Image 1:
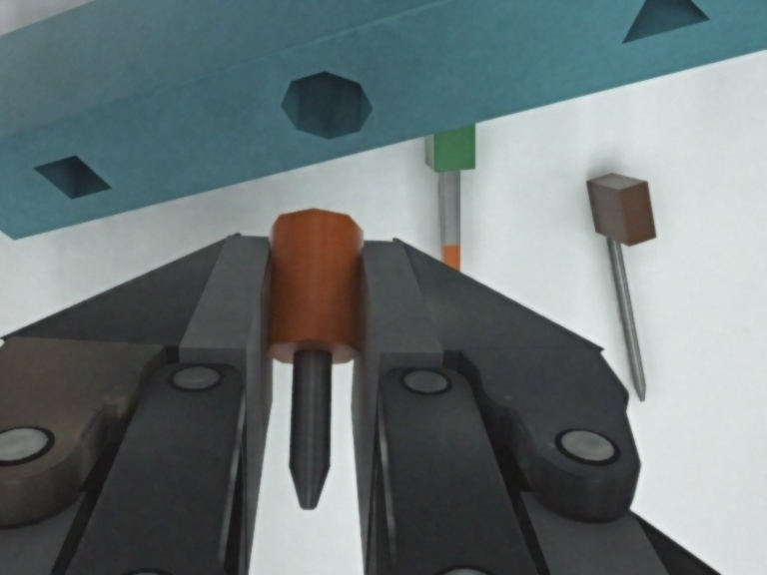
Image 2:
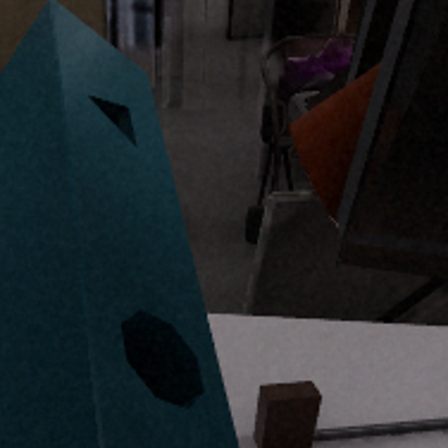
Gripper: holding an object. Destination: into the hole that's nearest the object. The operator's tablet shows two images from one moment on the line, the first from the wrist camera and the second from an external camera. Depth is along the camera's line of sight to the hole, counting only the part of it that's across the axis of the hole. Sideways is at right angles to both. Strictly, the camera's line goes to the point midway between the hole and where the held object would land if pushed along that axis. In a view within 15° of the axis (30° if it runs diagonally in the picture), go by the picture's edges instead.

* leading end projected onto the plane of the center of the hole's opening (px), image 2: [134, 332]
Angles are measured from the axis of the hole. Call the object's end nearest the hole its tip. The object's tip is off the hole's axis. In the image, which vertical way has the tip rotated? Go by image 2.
Up
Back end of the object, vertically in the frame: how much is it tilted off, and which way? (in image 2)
9°, down
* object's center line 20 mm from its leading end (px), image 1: [312, 370]
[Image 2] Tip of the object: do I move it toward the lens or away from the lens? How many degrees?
Away from the lens, 5°
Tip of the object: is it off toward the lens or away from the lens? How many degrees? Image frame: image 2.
Toward the lens, 5°
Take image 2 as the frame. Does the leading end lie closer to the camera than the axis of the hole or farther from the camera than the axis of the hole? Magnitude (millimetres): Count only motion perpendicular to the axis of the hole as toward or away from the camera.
1.7 mm closer
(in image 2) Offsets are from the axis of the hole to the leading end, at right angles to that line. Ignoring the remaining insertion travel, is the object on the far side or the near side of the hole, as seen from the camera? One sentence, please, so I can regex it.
It is on the near side.
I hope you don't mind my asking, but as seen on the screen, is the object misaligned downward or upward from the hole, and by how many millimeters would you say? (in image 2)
Upward, 5.0 mm
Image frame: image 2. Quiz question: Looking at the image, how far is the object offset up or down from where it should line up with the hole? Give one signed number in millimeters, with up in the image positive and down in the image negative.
+5.0 mm
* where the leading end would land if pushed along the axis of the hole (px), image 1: [327, 82]
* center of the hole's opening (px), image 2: [164, 358]
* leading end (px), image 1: [316, 228]
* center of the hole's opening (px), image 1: [326, 107]
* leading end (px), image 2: [319, 180]
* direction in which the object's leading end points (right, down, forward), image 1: [-0.01, -0.93, 0.36]
